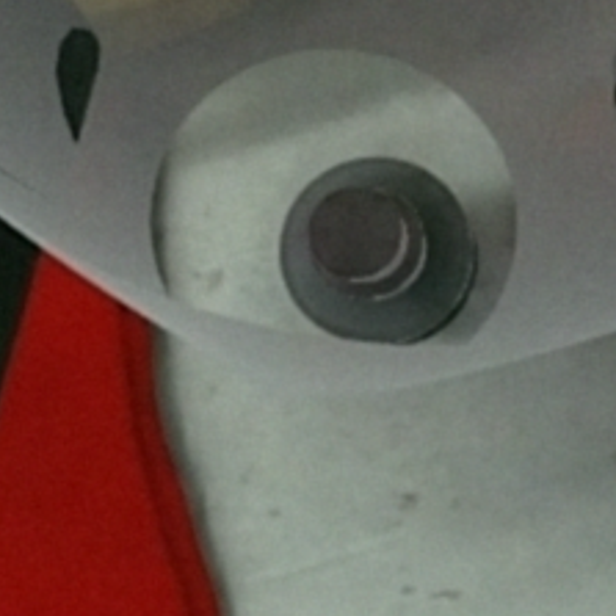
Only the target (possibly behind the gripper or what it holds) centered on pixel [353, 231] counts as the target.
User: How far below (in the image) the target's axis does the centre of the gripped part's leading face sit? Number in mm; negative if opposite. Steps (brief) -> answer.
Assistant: Leading end at (335,214), target at (353,231)
Gap along the axis ≈ 25.0 mm
Pushed straight on, it lands at (354,232)
Its miss has a component of 0.7 px down in the image
Scale that way ≈ 5.94 px/mm
Offset = 0.7 / 5.94 = 0.1 mm
So: 0.1
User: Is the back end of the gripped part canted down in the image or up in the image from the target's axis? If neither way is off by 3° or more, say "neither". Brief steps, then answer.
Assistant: Leading end at (335,214)
50 mm back along its center line: (359,65)
If it were straight, that would be at (250,139)
The difference has a component of 73.6 px up in the image
At about 12.4 px/mm, that's 73.6 / 12.4 = 5.9 mm
Its back end leans asin(5.9 / 50) = 7° that way, so its leading end points down in the image
So: Up
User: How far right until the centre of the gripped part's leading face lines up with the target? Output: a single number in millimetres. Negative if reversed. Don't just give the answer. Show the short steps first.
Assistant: Leading end at (335,214), target at (353,231)
Gap along the axis ≈ 25.0 mm
Pushed straight on, it lands at (354,232)
Its miss has a component of 1.1 px right
Scale that way ≈ 6.11 px/mm
Offset = 1.1 / 6.11 = 0.2 mm
So: -0.2
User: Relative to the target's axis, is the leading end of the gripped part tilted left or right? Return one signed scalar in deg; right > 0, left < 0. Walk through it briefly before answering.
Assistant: Leading end at (335,214)
50 mm back along its center line: (359,65)
If it were straight, that would be at (250,139)
The difference has a component of 106.1 px right
At about 12.78 px/mm, that's 106.1 / 12.78 = 8.3 mm
Its back end leans asin(8.3 / 50) = 10° that way, so its leading end points left
So: -10
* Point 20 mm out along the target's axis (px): (338,218)
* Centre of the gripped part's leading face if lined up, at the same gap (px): (333,214)
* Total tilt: 12°
